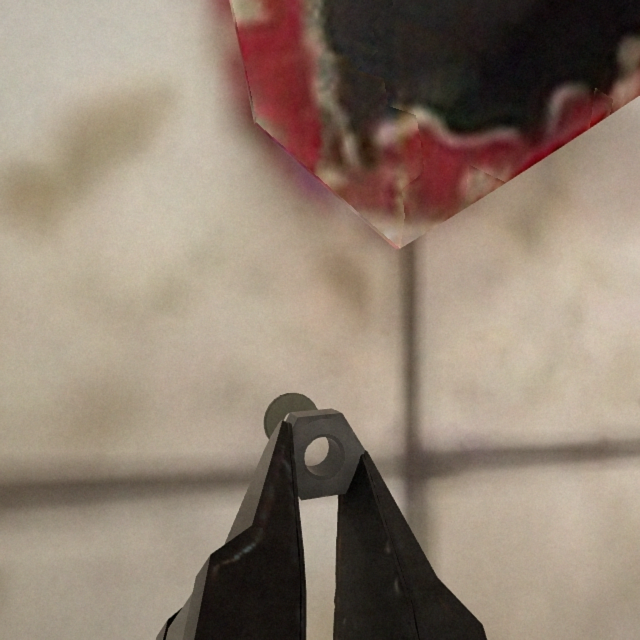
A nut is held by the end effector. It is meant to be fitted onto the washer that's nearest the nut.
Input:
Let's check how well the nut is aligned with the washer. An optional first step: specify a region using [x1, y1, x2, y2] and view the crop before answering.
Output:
[170, 310, 410, 550]
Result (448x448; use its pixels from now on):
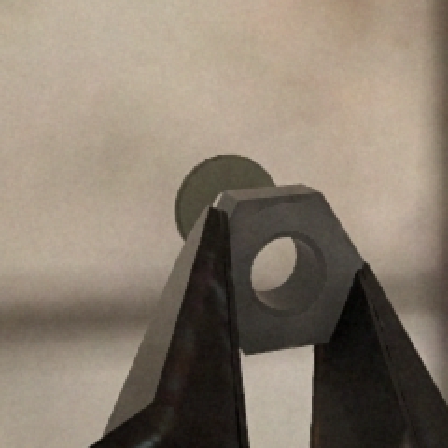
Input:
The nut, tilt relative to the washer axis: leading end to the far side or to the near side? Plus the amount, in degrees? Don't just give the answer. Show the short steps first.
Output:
Leading end at [263, 256]
10 mm back along its center line: [293, 279]
If it were straight, that would be at [298, 269]
The difference has a component of 2.5 px to the near side
At about 9.64 px/mm, that's 2.5 / 9.64 = 0.3 mm
Its rear end leans asin(0.3 / 10) = 2° that way, so its leading end points to the far side
Answer: 2° to the far side
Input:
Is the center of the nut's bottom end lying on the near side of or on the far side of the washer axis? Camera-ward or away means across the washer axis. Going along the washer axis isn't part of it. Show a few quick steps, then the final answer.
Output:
Leading end at [263, 256], washer at [230, 209]
Gap along the axis ≈ 33.5 mm
Pushed straight on, it lands at [186, 228]
Its miss has a component of 37.2 px to the near side
Scale that way ≈ 6.58 px/mm
Offset = 37.2 / 6.58 = 5.7 mm
Answer: Near side
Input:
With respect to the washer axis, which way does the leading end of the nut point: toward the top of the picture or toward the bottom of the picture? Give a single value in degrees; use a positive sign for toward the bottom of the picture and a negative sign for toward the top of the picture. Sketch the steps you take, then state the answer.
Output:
Leading end at [263, 256]
10 mm back along its center line: [293, 279]
If it were straight, that would be at [298, 269]
The difference has a component of 11.4 px toward the bottom of the picture
At about 10.86 px/mm, that's 11.4 / 10.86 = 1.0 mm
Its rear end leans asin(1.0 / 10) = 6° that way, so its leading end points toward the top of the picture
Answer: -6
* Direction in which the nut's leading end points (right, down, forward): [-0.30, 0.05, 0.95]
